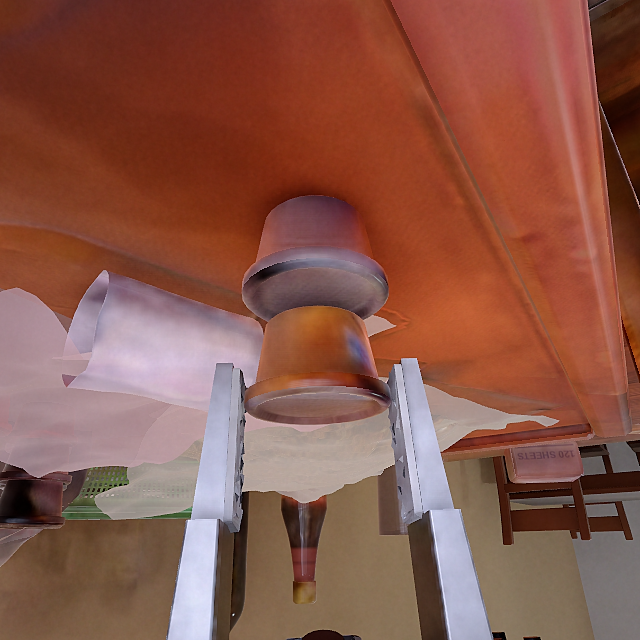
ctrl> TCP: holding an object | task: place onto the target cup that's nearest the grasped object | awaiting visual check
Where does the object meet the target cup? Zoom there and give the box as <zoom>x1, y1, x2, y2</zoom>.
<zoom>150, 200, 420, 470</zoom>
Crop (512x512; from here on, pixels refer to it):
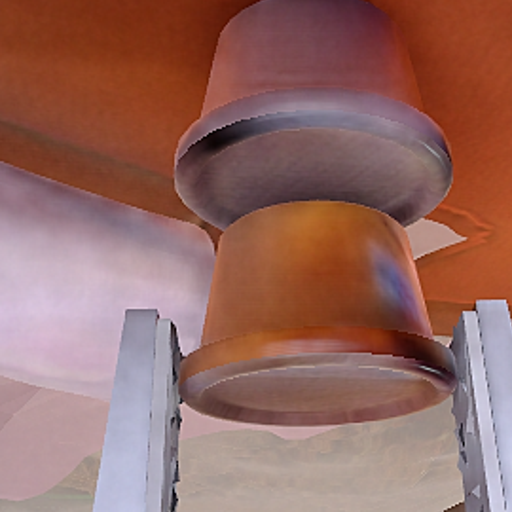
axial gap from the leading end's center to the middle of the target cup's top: 2 mm
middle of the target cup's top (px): (314, 191)
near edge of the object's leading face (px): (312, 197)
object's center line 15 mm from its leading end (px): (316, 329)
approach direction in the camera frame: [-0.02, -0.90, 0.43]
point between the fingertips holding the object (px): (316, 334)
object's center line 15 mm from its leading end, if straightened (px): (314, 328)
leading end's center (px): (313, 239)

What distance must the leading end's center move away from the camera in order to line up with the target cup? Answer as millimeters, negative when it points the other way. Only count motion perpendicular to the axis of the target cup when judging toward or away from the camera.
-13

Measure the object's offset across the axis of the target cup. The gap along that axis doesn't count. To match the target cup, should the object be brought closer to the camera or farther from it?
Closer
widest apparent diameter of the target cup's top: 280 px
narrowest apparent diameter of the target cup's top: 131 px
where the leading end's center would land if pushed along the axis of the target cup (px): (313, 228)
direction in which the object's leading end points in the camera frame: [-0.03, -0.91, 0.42]
